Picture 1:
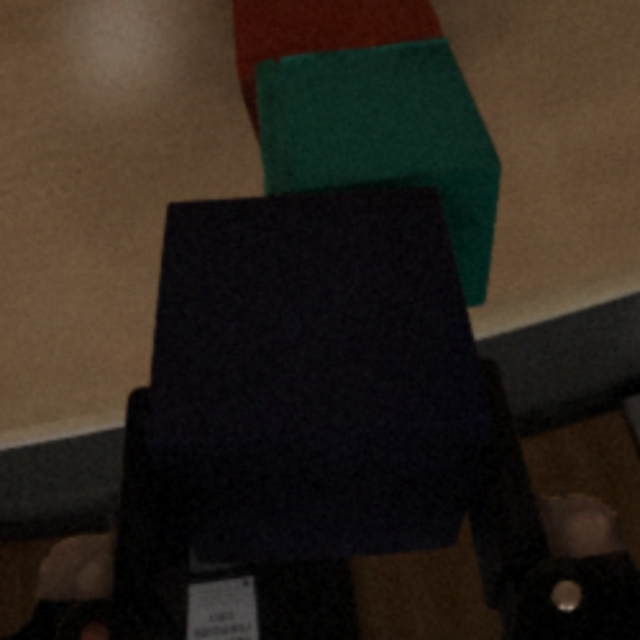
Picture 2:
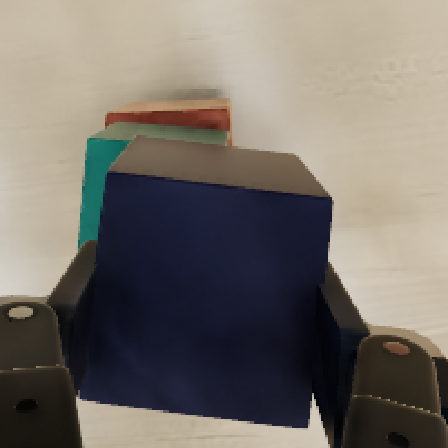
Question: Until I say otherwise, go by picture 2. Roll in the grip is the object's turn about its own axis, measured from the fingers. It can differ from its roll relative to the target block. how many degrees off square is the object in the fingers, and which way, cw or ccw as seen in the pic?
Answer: 2° cw
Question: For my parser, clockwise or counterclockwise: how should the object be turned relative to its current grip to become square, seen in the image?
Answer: counterclockwise
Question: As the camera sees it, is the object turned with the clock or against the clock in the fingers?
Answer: with
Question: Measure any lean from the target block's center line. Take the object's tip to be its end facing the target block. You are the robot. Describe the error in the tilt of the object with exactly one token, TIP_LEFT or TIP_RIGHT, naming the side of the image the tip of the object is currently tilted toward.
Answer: TIP_LEFT
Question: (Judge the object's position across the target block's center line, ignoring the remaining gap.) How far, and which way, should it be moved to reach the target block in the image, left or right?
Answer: 16.6 mm left
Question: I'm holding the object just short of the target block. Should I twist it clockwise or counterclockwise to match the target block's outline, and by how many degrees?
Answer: Counterclockwise, 3 degrees.
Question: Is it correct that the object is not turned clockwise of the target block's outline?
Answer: No
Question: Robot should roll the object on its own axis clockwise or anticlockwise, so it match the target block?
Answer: anticlockwise
